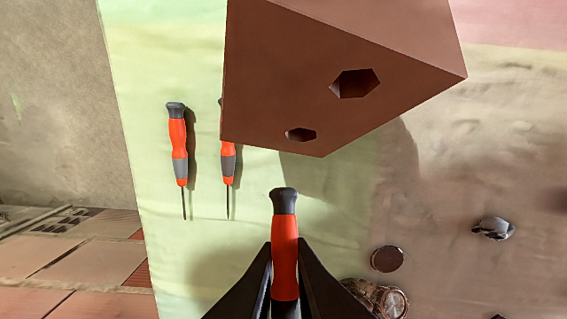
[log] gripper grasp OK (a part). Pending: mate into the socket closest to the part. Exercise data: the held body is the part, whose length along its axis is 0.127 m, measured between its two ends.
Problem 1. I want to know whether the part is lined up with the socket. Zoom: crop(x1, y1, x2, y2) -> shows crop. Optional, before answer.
crop(170, 59, 430, 319)
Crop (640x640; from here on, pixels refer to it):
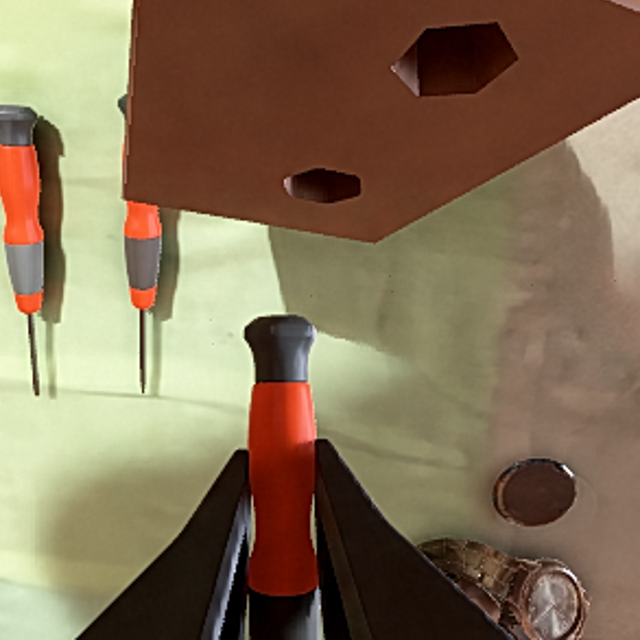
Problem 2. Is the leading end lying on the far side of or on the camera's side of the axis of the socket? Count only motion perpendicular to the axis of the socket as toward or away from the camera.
Far side
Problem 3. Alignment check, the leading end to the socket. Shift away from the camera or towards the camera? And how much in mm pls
Towards, 9.9 mm
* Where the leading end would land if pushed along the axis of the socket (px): (287, 202)
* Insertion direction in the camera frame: [0.06, -0.95, 0.30]
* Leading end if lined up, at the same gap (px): (318, 312)
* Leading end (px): (280, 317)
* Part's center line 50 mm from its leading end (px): (283, 564)
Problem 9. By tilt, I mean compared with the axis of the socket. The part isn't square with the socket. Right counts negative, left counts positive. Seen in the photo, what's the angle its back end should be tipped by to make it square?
4.2°
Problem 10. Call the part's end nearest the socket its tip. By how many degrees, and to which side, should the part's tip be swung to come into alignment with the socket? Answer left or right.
4.2 degrees, right
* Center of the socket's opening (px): (323, 187)
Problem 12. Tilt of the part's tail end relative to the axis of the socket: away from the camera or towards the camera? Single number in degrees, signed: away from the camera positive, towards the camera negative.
+0.8
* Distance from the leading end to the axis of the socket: 12.9 mm
